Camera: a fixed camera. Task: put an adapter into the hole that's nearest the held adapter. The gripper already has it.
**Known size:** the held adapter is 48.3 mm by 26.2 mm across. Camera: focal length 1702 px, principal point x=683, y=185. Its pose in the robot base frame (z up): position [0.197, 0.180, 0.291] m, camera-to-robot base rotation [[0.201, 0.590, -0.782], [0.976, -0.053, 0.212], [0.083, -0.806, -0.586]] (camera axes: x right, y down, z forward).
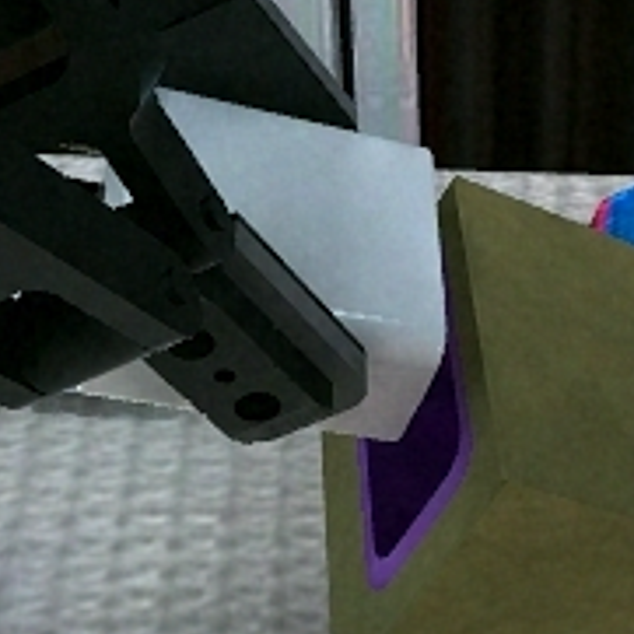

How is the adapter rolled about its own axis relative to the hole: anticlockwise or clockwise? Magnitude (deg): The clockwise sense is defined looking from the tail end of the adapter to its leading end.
7.3° clockwise
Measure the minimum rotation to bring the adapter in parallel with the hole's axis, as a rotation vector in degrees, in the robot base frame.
[-9, 0, -1]
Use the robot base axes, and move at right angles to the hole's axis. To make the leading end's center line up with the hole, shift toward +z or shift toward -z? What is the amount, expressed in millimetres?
13 mm -z
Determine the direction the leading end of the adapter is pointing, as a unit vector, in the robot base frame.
[-0.01, 0.94, -0.33]
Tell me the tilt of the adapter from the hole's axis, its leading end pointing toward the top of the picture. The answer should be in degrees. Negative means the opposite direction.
7.9
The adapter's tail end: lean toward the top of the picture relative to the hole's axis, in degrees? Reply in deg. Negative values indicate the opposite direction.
-7.9
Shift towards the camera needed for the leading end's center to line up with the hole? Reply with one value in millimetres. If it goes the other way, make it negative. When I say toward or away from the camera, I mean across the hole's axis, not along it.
0
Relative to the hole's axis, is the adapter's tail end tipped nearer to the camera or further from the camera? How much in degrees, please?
5.1° further
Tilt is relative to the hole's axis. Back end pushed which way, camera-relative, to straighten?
Toward the camera.
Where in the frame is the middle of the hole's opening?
x=406, y=401
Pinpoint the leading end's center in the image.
x=413, y=290
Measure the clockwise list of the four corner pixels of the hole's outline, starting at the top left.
x=434, y=245, x=464, y=453, x=375, y=574, x=359, y=358
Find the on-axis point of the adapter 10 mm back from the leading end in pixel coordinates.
x=354, y=279
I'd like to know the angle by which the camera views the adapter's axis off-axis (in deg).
74.3
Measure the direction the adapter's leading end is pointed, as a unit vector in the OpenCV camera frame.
[0.89, 0.21, 0.40]
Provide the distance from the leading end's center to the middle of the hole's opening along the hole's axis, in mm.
6
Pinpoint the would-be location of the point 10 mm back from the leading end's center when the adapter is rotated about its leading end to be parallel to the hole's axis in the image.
x=358, y=271
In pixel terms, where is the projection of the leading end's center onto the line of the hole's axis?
x=376, y=392
